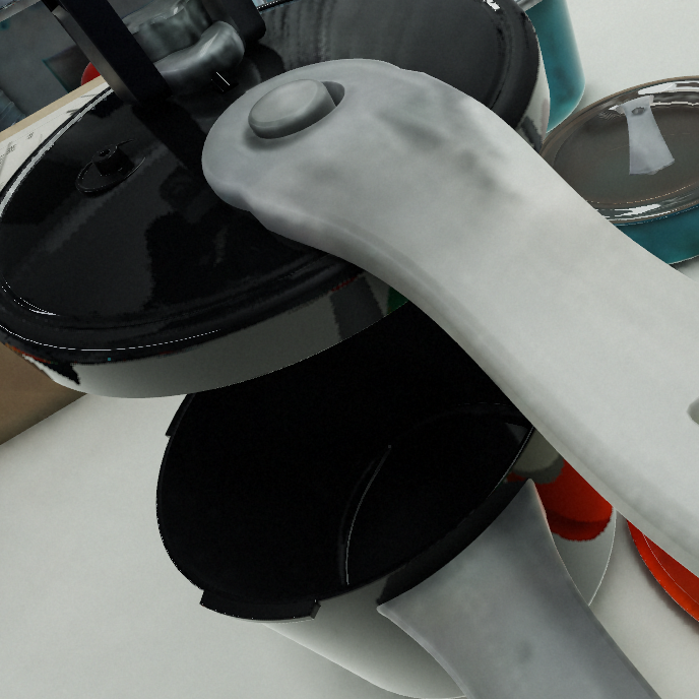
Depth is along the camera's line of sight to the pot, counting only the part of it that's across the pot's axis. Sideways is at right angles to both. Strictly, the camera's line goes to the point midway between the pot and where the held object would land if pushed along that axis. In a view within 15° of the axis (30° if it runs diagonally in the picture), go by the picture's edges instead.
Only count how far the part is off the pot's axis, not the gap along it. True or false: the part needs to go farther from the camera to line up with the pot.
False

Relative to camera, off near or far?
Far

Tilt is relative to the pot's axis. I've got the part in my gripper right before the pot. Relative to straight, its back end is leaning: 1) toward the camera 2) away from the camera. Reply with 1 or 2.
1

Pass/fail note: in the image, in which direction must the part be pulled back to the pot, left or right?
Left
